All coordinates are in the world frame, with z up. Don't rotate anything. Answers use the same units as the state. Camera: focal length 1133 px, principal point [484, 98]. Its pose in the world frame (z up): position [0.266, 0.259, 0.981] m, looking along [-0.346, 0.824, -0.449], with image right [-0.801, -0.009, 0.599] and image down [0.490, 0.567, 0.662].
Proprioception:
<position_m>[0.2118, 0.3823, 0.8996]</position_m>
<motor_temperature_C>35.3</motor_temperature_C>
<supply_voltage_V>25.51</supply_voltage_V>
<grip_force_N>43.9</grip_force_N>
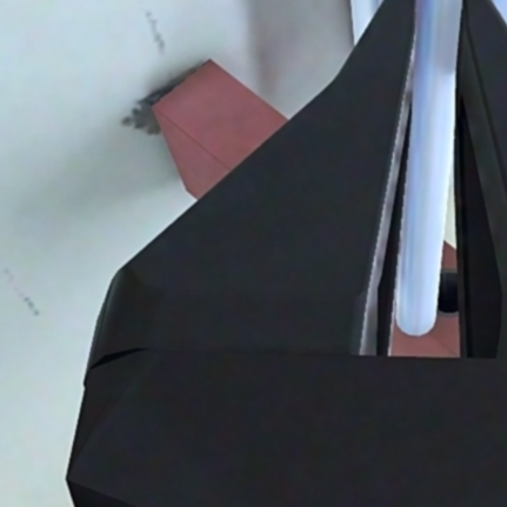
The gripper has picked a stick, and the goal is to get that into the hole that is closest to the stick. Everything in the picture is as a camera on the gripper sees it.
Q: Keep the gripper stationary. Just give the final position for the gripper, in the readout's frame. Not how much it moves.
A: [0.2118, 0.3823, 0.8996]
